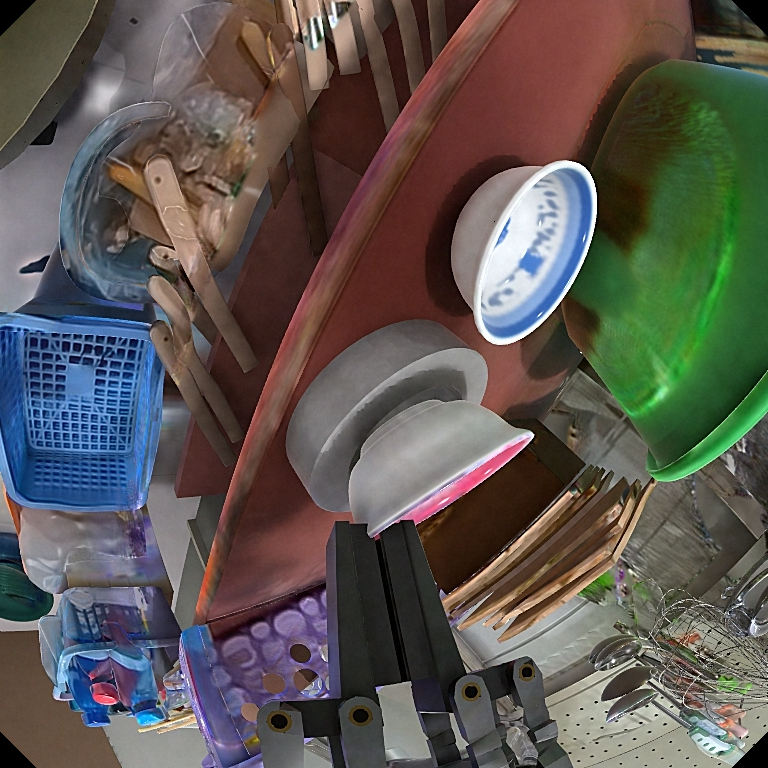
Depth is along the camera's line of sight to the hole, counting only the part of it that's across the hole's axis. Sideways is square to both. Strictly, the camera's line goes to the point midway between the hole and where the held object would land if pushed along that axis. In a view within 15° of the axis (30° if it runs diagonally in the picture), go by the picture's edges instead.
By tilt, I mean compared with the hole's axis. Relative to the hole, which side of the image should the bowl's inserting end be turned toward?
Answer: Left

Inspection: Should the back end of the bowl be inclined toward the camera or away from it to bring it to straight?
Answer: The back end should be inclined 8.6° toward the camera.

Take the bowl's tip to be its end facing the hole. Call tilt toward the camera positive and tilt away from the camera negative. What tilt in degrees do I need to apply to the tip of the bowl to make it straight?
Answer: -8.6°

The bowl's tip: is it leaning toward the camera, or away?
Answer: toward

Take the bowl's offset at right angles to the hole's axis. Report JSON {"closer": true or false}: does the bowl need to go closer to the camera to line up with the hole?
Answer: {"closer": false}

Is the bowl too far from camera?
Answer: No

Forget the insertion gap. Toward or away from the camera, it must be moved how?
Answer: Away from the camera
